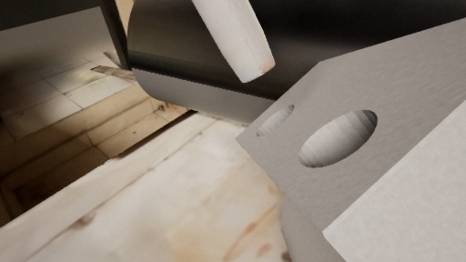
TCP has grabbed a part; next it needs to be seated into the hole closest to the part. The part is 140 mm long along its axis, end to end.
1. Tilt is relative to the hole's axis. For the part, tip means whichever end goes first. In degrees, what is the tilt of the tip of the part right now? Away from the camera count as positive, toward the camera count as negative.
+4°

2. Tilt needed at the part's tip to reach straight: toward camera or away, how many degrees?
Toward, 4°

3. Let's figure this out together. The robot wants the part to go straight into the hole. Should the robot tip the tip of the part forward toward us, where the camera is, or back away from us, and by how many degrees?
Forward toward us, 4 degrees.

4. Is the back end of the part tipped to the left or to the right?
right

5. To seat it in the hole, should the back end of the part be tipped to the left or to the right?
left

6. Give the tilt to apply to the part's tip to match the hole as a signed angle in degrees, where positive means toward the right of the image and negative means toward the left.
+11°

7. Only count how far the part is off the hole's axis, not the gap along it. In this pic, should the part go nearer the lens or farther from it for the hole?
Farther

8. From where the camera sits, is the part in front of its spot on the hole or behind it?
in front

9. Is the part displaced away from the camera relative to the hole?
No

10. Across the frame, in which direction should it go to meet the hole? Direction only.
left

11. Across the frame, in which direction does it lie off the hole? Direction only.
right
